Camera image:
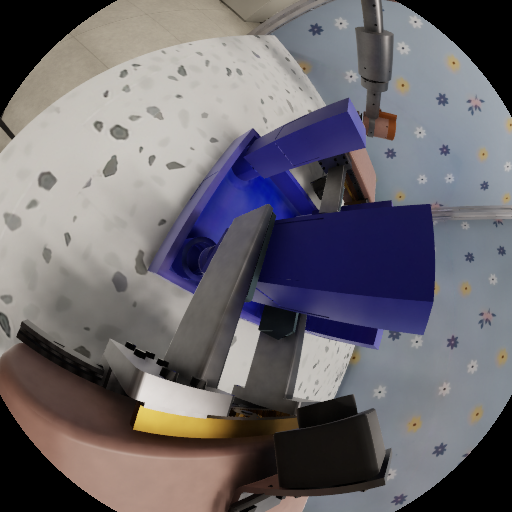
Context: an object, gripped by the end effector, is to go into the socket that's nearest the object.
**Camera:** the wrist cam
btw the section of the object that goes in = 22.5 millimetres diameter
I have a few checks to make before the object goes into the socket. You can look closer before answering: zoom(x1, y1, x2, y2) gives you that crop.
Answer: zoom(180, 180, 320, 320)
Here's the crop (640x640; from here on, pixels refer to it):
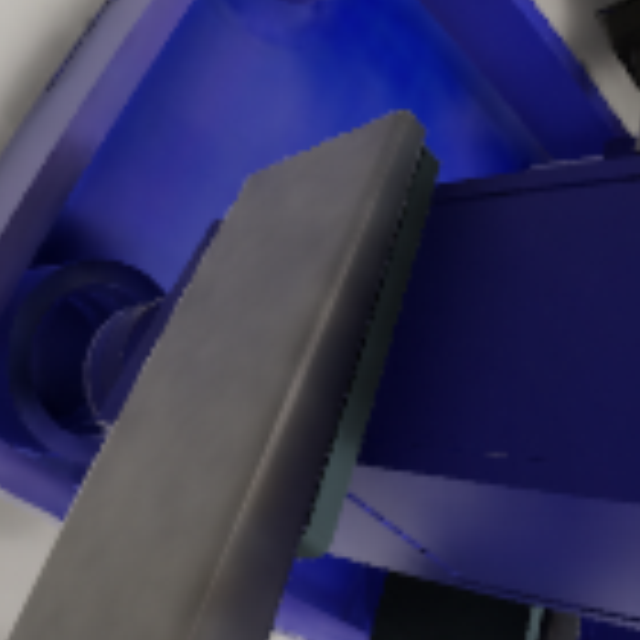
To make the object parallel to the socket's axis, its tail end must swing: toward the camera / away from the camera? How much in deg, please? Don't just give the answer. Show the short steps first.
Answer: If it were straight, the object would be seen about 30° from end-on
It's seen about 29° from end-on
Its tail end leans 30 - 29 = 1° toward the camera, so its leading end points away from the camera
Answer: away, 1 degree
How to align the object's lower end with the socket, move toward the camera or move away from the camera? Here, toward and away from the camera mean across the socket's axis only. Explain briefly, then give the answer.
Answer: Leading end at [141, 374], socket at [102, 361]
Gap along the axis ≈ 8.2 mm
Pushed straight in, it lands at [115, 373]
Its miss has a component of 13.9 px away from the camera
Scale that way ≈ 5.54 px/mm
Offset = 13.9 / 5.54 = 2.5 mm
Answer: toward
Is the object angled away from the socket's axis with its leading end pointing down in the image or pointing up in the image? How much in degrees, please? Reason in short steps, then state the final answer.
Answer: Leading end at [141, 374]
50 mm back along its center line: [368, 390]
If it were straight, that would be at [370, 385]
The difference has a component of 5.5 px down in the image
At about 9.2 px/mm, that's 5.5 / 9.2 = 0.6 mm
Its tail end leans asin(0.6 / 50) = 1° that way, so its leading end points up in the image
Answer: up, 1 degree
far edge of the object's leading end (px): [197, 376]
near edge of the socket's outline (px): [29, 358]
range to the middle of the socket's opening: 14.6 cm
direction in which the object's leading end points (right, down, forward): [-0.67, -0.01, 0.74]
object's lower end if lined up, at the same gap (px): [127, 362]
